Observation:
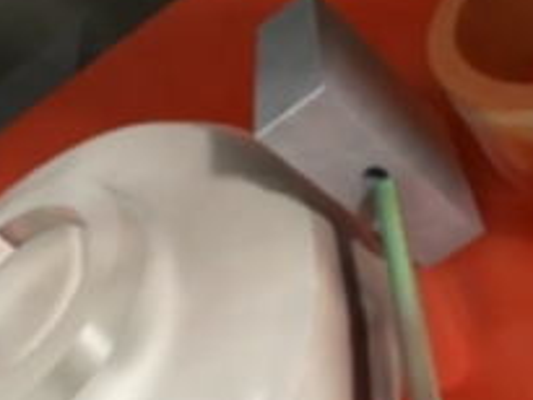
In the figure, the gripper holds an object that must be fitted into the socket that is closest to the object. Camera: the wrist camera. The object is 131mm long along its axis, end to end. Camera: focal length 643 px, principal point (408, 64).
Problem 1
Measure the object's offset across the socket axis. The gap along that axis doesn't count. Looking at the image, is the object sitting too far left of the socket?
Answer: No
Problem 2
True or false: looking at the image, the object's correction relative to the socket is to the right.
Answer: False
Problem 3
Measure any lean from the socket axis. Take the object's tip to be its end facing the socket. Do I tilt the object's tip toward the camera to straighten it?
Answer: No.
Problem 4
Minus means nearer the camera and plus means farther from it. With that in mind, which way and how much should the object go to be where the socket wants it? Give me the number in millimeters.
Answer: -2.2 mm
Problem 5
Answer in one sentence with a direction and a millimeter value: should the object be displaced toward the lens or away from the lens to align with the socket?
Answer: It should be displaced 2.2 mm toward the lens.
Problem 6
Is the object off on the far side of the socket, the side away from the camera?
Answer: Yes
